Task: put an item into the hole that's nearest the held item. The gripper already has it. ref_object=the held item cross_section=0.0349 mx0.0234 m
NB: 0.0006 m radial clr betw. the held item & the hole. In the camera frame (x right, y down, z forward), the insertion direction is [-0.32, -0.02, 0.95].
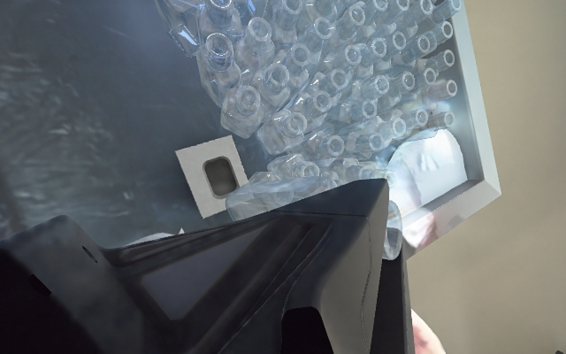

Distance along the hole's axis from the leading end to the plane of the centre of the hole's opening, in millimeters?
Unclear when looking along the axis: probably 56 to 75 mm. A look from the side would settle it.
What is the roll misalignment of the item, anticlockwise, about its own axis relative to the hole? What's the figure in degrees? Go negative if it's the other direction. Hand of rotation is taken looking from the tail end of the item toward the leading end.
7.2
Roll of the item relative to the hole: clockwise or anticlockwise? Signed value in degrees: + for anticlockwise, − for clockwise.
7.2
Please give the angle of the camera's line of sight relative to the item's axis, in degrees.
33.0
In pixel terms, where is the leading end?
(248, 213)
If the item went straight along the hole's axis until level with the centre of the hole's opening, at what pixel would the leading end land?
(238, 200)
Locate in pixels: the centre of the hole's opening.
(221, 177)
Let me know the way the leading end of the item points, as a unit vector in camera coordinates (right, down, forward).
[-0.68, 0.07, 0.73]
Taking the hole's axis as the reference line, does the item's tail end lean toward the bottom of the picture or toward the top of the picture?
Up
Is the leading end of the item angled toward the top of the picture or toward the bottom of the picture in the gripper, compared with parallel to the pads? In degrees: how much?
0.2 degrees down
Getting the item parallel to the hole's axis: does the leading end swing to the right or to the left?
Right
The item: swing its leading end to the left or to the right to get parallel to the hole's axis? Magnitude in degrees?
24.5 degrees right
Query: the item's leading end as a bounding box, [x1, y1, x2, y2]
[224, 183, 268, 242]
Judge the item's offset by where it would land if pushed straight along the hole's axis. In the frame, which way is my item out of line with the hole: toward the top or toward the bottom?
bottom
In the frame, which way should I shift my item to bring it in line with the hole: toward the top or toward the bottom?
top
